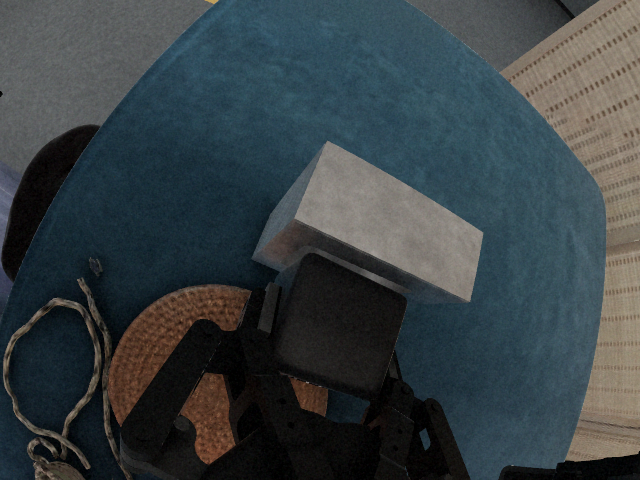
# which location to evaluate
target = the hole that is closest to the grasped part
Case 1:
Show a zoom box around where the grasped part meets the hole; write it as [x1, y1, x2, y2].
[180, 160, 450, 430]
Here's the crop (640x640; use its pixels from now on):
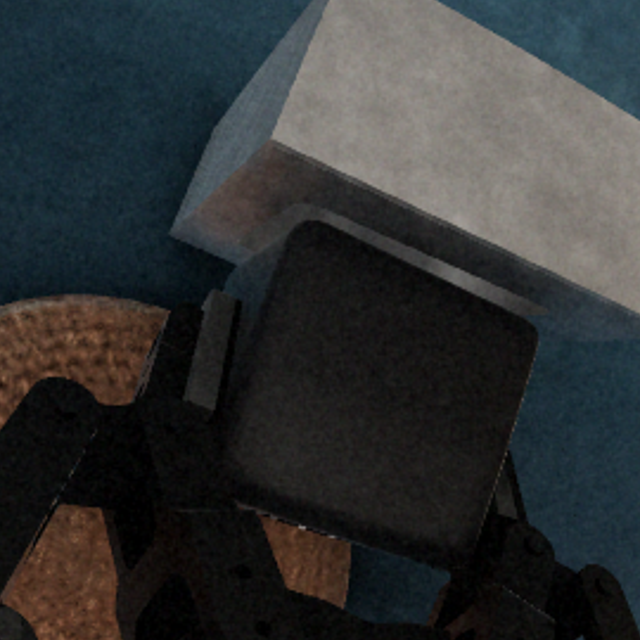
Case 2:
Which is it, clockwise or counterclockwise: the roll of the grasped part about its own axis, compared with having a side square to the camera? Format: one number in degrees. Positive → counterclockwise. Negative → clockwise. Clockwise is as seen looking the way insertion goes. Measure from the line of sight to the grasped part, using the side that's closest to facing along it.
-19.9
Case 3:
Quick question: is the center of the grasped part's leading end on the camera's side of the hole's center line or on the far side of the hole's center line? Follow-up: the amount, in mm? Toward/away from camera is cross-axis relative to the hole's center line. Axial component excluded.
Unclear from this view: somewhere between 8.0 mm to the camera's side and 3.0 mm to the far side. A closer look or another angle would help.
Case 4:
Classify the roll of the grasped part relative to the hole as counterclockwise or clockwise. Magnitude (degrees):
0.2 degrees counterclockwise
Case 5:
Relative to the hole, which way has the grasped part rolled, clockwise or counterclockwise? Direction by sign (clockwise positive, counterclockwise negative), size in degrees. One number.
-0.2
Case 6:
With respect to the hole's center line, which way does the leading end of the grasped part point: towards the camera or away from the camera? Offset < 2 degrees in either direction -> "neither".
Away
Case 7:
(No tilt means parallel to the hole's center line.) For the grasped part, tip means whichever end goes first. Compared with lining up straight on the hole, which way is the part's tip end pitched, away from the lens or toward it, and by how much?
Away from the lens, 3.9°
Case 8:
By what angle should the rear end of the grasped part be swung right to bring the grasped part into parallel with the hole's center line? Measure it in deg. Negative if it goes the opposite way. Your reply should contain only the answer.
-1.0
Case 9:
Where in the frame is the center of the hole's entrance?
(373, 273)
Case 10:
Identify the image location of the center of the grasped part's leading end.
(371, 286)
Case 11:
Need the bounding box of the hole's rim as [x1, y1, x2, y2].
[228, 198, 558, 321]
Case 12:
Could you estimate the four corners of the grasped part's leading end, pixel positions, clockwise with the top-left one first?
(232, 260), (311, 209), (542, 314), (409, 336)
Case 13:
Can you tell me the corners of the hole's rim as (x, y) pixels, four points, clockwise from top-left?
(228, 240), (304, 198), (558, 313), (417, 321)
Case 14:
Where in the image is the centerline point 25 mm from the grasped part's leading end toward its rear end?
(337, 387)
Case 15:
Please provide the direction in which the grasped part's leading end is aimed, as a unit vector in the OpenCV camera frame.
[0.32, -0.88, 0.36]
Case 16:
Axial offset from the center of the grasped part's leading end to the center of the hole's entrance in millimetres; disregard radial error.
3.0 mm
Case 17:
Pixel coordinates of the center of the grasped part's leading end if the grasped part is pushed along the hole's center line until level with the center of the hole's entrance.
(375, 274)
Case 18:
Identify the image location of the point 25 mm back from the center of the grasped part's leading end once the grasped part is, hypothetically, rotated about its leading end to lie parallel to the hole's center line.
(335, 387)
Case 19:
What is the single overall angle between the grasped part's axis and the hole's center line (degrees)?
4.0
